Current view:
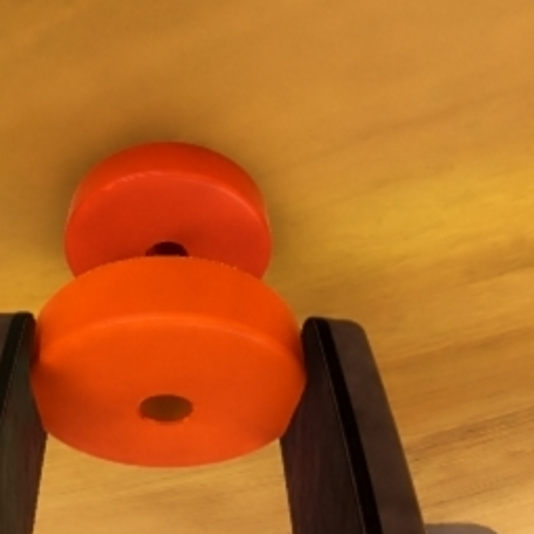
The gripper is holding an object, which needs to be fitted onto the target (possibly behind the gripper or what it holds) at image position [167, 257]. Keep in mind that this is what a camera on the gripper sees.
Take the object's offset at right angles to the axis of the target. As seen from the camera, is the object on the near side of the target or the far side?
near
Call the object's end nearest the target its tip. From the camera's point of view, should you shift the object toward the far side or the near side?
The far side
